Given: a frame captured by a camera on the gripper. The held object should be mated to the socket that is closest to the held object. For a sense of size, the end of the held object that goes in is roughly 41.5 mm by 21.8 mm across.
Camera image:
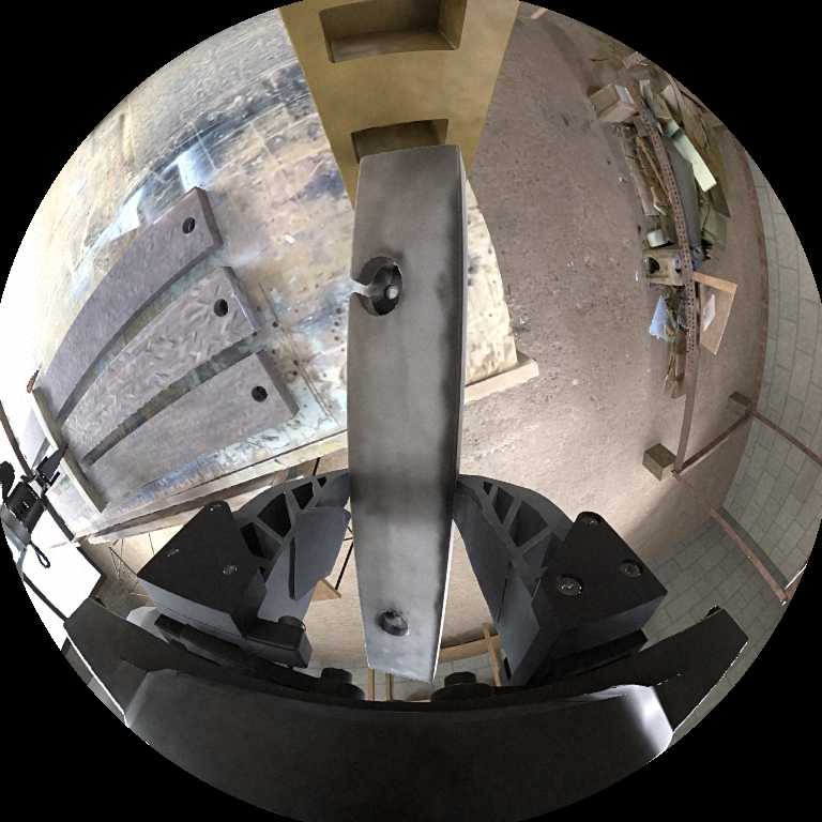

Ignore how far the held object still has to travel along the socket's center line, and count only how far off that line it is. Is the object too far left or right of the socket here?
right
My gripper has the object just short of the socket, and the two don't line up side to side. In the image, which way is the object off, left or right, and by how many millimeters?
Right, 2.6 mm
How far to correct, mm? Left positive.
2.6 mm
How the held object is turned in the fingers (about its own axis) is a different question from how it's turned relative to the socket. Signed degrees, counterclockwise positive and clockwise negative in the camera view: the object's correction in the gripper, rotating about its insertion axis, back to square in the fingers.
-16°
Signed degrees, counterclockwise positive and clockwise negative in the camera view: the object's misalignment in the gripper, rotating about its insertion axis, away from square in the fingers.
16°
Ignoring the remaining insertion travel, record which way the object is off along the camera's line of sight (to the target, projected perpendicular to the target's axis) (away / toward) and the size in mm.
Toward, 3.9 mm
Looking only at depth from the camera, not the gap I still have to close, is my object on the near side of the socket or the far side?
It's on the near side.
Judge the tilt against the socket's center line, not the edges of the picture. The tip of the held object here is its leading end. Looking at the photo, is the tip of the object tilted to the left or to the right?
To the right.
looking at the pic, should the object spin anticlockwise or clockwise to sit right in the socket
clockwise
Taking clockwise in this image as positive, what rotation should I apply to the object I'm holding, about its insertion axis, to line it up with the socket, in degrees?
+17°
